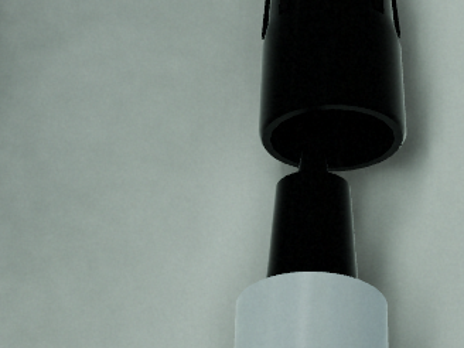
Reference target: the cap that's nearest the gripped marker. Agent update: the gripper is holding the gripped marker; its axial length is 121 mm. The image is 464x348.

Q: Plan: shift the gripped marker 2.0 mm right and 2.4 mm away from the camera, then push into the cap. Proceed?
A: Not yet. Swing the gripped marker's tail end 4 degrees away from the camera, pivoting on its leading end. Then make that move, and push it straight in.
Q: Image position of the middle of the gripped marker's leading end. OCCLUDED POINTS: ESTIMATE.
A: (313, 141)
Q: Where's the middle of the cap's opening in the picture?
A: (332, 139)
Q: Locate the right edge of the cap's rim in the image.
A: (394, 138)
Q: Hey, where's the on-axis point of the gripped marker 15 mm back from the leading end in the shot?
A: (312, 264)
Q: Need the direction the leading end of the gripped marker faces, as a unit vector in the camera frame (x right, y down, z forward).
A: [0.02, -0.89, 0.46]
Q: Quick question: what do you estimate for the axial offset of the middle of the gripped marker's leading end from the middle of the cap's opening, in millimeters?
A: 1.5
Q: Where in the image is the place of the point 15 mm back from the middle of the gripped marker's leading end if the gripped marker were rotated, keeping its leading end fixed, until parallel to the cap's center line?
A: (314, 268)
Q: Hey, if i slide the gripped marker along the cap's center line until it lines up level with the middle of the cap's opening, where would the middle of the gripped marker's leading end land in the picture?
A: (313, 129)
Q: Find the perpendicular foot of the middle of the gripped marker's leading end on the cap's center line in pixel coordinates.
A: (332, 151)
